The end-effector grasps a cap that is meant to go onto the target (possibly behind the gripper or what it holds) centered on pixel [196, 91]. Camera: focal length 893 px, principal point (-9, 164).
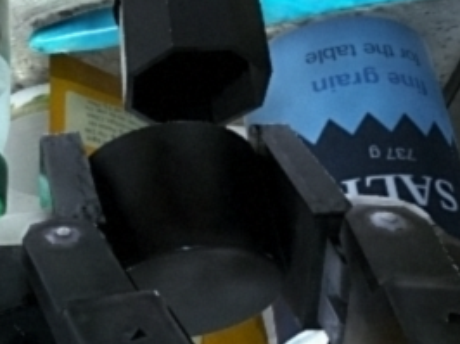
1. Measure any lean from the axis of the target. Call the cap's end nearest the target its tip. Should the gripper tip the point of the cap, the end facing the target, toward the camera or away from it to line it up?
Toward the camera
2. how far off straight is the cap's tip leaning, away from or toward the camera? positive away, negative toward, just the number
+4°
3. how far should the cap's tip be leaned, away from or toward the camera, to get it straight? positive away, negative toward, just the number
-4°
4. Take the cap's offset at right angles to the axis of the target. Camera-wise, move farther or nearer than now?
Nearer
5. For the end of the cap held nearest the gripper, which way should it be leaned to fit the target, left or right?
left
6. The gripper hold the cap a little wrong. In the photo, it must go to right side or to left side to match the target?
Right side
